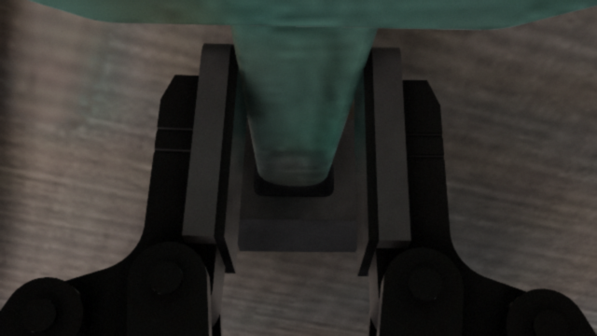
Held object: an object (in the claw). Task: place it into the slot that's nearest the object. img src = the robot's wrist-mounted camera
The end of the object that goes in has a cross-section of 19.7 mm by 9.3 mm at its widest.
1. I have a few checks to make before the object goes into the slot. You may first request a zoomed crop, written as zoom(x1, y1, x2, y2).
zoom(200, 30, 380, 210)
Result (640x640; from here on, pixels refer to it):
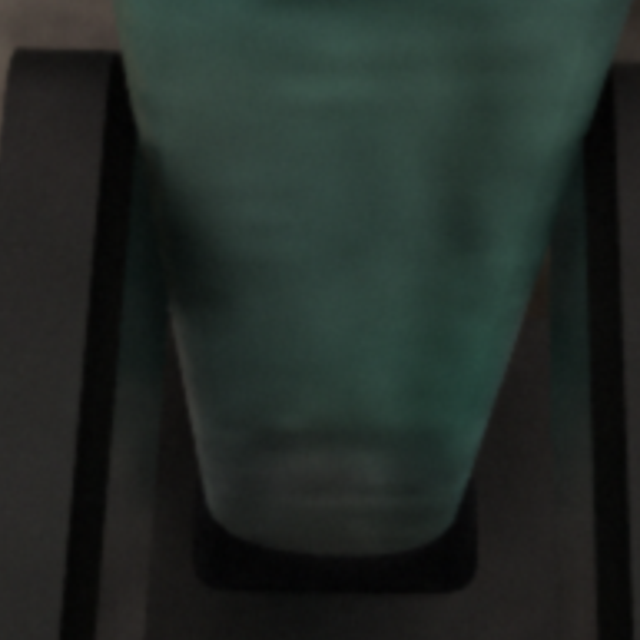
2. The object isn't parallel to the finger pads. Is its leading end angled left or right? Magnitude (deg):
Left, 2 deg
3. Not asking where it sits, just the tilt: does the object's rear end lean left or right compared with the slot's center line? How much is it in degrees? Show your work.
Leading end at [334, 502]
50 mm back along its center line: [353, 197]
If it were straight, that would be at [340, 198]
The difference has a component of 13.1 px right
At about 18.32 px/mm, that's 13.1 / 18.32 = 0.7 mm
Its rear end leans asin(0.7 / 50) = 1° that way, so its leading end points left
So: Right, 1 deg
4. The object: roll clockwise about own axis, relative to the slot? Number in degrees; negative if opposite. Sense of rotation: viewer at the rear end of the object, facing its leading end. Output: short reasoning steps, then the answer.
Across its leading end, its midline runs from [262, 499] to [406, 504]
Matched to the slot, that would run from [262, 501] to [406, 503]
So it's rolled about 1° clockwise
So: 1
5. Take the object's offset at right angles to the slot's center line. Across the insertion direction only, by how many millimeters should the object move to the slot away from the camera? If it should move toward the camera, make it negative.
-1.7 mm
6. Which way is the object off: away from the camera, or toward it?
away
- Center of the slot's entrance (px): [335, 524]
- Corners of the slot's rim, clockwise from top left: [195, 457], [476, 460], [477, 593], [191, 590]
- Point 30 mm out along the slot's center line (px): [339, 367]
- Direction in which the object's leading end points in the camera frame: [-0.03, 0.34, 0.94]
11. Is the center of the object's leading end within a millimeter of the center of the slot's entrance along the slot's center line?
Yes
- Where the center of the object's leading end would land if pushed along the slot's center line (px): [334, 502]
